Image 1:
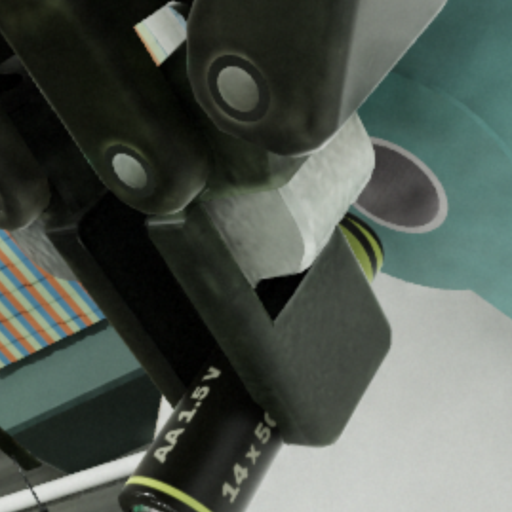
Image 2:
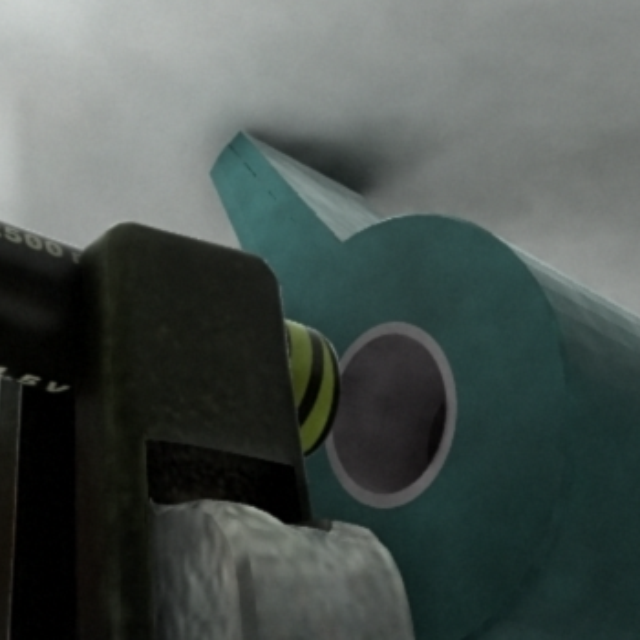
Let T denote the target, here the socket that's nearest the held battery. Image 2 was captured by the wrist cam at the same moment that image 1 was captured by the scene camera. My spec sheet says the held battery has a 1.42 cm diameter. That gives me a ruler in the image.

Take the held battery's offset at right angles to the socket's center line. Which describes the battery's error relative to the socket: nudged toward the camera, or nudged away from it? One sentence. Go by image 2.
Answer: It's nudged toward the camera.

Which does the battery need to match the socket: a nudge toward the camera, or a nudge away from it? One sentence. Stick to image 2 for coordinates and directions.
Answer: It needs a nudge away from the camera.

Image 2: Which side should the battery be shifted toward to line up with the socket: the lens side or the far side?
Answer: the far side

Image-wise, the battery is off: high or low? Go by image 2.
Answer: Low

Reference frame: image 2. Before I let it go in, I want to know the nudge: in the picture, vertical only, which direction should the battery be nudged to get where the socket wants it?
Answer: Up

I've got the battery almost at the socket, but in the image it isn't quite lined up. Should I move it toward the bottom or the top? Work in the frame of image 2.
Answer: top

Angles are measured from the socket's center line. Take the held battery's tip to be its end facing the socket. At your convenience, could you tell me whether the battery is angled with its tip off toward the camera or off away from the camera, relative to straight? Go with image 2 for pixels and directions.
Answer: Toward

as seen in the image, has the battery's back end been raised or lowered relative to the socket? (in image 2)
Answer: it's been lowered.

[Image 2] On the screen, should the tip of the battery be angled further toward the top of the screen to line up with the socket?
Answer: No
